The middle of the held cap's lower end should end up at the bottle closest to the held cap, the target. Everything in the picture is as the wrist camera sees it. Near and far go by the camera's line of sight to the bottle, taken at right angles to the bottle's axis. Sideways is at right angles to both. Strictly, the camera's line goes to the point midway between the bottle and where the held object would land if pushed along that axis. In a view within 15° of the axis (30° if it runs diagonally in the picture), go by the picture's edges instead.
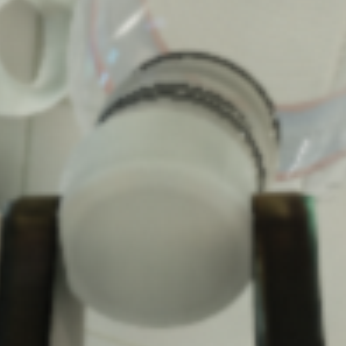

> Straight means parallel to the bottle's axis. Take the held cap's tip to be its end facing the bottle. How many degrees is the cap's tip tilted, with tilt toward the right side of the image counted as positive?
-14°
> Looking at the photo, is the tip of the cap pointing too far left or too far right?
It's pointing too far left.
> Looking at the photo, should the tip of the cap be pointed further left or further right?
It should be pointed further right.
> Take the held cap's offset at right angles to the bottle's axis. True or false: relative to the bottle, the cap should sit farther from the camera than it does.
True
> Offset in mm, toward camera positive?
1.5 mm
